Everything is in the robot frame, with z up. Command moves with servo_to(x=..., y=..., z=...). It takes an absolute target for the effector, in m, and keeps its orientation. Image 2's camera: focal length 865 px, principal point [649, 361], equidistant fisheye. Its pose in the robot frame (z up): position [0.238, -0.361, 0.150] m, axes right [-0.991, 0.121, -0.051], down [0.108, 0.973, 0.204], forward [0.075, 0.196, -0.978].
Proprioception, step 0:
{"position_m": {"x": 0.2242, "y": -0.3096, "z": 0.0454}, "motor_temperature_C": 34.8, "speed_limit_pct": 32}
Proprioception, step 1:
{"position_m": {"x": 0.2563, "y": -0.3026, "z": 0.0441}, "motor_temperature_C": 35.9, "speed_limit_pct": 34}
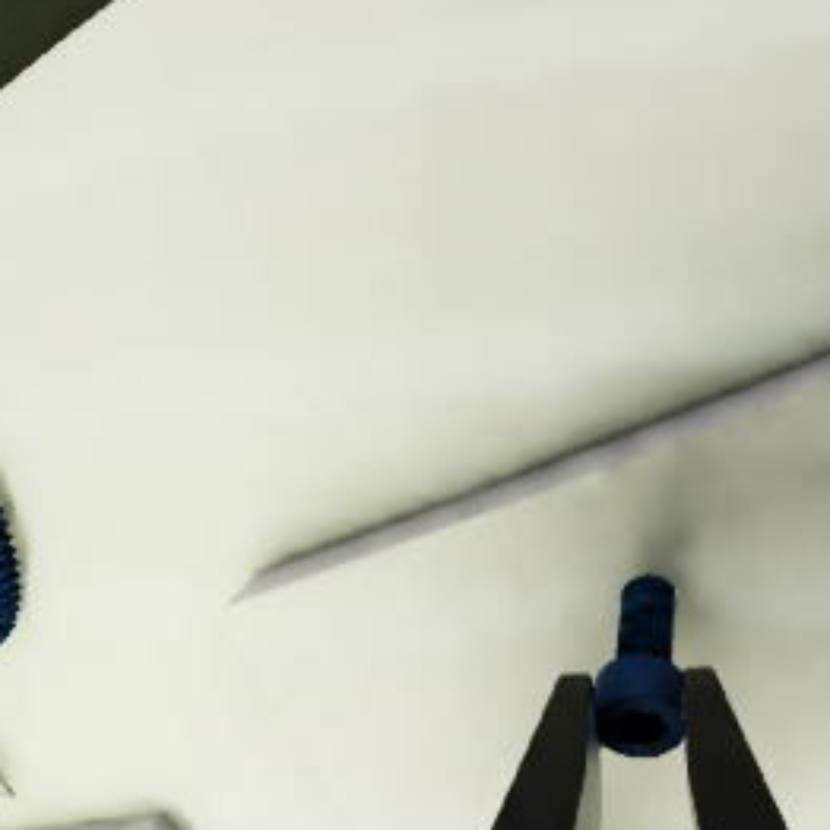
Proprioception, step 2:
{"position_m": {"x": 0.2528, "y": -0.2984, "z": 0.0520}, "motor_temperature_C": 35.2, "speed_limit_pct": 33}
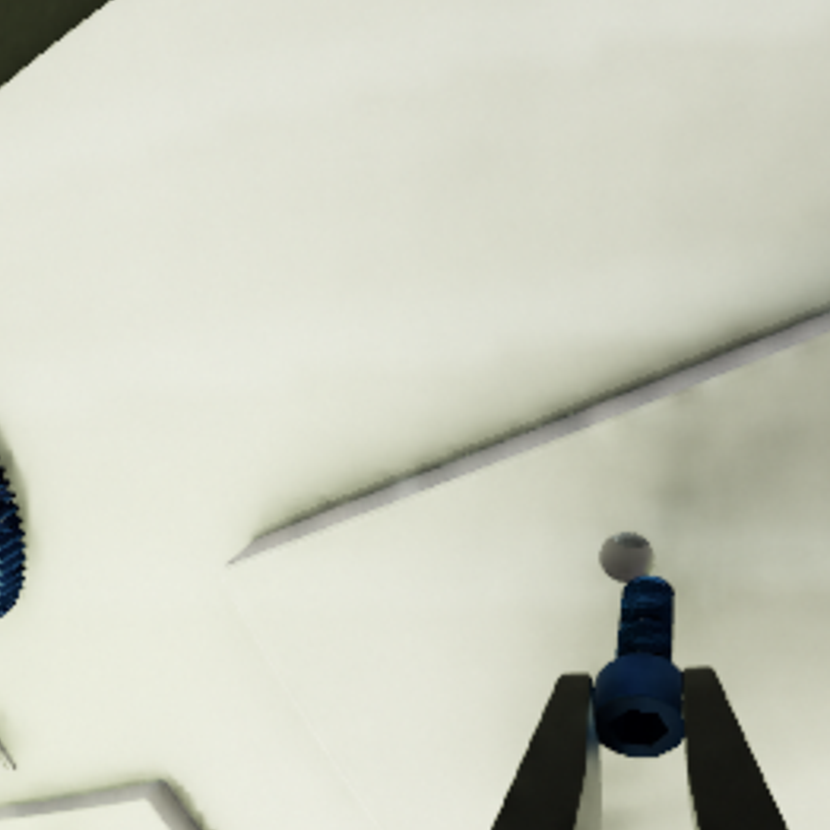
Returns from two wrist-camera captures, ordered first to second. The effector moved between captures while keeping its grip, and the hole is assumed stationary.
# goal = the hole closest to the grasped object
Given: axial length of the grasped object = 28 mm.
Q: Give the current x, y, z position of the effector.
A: {"x": 0.2528, "y": -0.2984, "z": 0.0520}
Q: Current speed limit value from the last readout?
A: 33%
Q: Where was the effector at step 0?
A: {"x": 0.2242, "y": -0.3096, "z": 0.0454}
